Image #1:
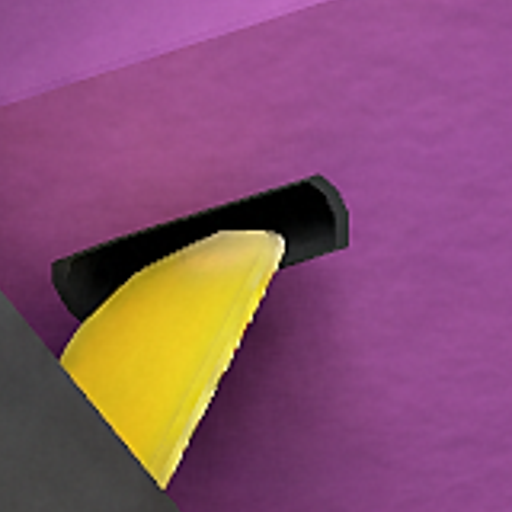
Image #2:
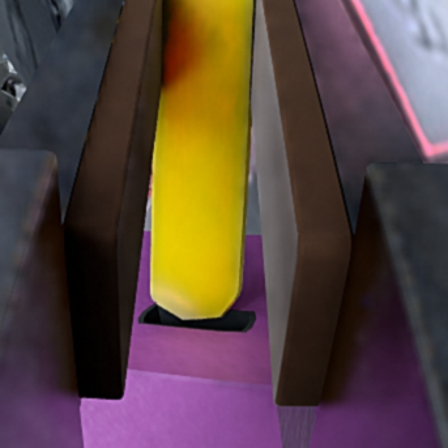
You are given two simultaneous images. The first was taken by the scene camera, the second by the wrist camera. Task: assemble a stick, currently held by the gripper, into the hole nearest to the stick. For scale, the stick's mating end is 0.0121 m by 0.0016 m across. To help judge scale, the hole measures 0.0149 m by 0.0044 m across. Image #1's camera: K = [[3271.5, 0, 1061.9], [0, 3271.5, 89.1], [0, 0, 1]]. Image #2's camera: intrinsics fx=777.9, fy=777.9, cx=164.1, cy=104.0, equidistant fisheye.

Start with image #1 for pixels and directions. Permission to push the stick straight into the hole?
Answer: No. Swing the stick's rear end 9.7° right and 6.6° closer to the camera, pivoting on its leading end. Turn it 7.9° clockwise, as seen from its rear end. Then slide it straight in.

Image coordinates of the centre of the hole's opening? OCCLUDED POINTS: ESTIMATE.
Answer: (202, 251)

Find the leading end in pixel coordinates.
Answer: (210, 243)

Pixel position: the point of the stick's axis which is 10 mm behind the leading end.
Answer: (152, 347)

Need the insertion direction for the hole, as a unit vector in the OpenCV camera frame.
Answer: [-0.12, -0.44, 0.89]

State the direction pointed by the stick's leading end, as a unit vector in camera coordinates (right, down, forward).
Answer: [0.07, -0.50, 0.86]

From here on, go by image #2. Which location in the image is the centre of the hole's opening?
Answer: (196, 318)

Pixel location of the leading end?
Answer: (192, 320)

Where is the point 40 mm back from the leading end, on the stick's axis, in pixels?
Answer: (200, 33)

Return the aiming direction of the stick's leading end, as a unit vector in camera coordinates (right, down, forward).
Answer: [-0.01, 0.91, 0.40]

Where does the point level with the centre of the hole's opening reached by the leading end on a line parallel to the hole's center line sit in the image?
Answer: (191, 319)

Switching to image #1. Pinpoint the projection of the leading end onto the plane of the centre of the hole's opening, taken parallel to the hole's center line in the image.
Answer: (209, 244)

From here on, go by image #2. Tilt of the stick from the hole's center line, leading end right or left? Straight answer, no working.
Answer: Left

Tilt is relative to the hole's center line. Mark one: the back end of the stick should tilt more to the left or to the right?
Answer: left
